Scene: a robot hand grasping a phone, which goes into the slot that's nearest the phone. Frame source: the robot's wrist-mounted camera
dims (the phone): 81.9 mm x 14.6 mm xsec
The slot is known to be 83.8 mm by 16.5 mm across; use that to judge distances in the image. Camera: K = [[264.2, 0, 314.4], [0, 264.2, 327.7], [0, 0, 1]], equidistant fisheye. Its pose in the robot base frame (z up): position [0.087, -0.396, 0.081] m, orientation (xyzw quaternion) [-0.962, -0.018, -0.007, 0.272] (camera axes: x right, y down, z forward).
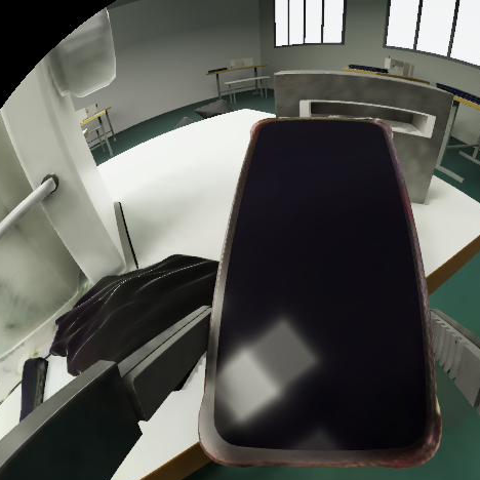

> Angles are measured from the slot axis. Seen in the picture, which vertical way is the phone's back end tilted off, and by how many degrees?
Down, 16°

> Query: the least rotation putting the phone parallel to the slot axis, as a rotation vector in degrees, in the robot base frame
[-16, 0, -1]

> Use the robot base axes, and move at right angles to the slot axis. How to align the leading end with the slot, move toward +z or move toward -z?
+z

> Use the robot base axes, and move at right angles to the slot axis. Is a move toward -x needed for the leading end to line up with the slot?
no

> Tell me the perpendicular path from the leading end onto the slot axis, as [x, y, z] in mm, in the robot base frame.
[32.8, 0.0, 3.4]

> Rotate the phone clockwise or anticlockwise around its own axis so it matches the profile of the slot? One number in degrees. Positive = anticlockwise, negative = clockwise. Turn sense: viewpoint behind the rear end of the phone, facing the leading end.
-1

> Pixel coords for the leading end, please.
(321, 124)

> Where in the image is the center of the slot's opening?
(369, 115)

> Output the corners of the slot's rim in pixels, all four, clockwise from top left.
(308, 101), (428, 115), (423, 135), (308, 122)

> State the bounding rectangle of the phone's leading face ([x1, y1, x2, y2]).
[262, 117, 380, 136]

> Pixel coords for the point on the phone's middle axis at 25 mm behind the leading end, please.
(321, 145)

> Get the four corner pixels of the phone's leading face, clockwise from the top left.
(262, 117), (380, 118), (377, 136), (265, 135)

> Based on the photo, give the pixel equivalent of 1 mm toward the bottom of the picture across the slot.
1.3

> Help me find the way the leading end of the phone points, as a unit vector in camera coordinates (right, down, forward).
[0.01, -0.96, 0.27]

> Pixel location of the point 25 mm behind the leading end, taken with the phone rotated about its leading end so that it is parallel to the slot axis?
(320, 134)

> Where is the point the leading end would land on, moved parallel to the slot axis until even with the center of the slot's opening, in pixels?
(321, 116)
